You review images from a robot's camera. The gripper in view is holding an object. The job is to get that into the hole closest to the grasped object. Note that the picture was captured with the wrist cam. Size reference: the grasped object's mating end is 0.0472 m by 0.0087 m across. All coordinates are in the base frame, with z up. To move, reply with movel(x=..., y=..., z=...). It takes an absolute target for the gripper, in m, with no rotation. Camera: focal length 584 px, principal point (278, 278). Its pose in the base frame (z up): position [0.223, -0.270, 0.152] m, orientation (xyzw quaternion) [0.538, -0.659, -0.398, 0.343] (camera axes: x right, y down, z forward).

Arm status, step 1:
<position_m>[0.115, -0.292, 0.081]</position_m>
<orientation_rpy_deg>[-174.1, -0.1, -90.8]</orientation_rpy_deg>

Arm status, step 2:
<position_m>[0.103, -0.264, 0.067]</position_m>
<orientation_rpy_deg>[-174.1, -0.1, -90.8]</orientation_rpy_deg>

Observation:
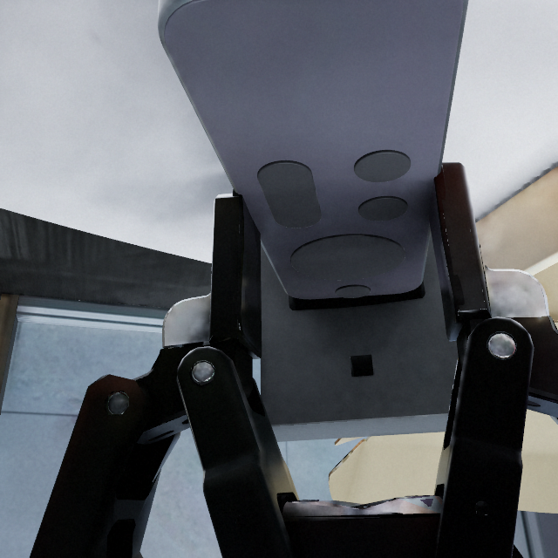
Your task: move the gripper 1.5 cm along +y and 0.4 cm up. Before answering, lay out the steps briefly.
Now at [0.103, -0.264, 0.067]
Move by [0.000, 0.015, 0.004]
x: 0.103 + 0.000 = 0.103
y: -0.264 + 0.015 = -0.249
z: 0.067 + 0.004 = 0.071
So: movel(x=0.103, y=-0.249, z=0.071)
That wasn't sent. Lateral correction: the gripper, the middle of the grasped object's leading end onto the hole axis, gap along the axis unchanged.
movel(x=0.103, y=-0.264, z=0.068)
